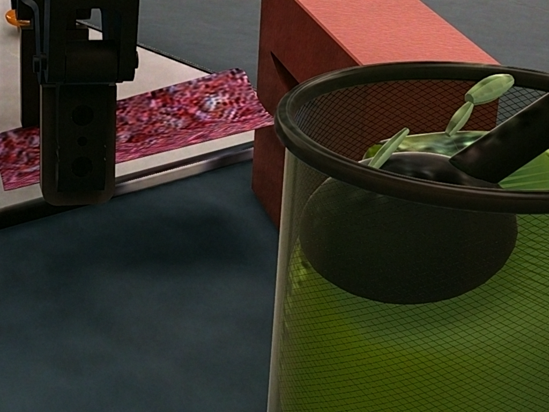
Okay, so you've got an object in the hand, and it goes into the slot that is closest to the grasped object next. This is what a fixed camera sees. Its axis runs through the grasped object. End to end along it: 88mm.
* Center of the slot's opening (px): [292, 89]
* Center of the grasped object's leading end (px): [263, 101]
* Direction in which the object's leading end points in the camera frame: [0.95, -0.26, 0.16]
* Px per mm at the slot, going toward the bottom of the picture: 3.1
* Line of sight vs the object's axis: 80.4 degrees
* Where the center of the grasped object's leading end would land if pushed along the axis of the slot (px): [292, 100]
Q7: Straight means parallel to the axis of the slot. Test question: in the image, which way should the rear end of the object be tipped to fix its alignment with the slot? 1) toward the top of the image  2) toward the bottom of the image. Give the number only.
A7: 1
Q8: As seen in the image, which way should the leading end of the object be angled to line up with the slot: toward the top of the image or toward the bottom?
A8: bottom
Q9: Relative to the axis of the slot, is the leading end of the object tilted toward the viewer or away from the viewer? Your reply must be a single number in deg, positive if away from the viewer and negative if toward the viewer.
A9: -4.9
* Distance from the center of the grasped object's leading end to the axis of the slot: 3.6 mm
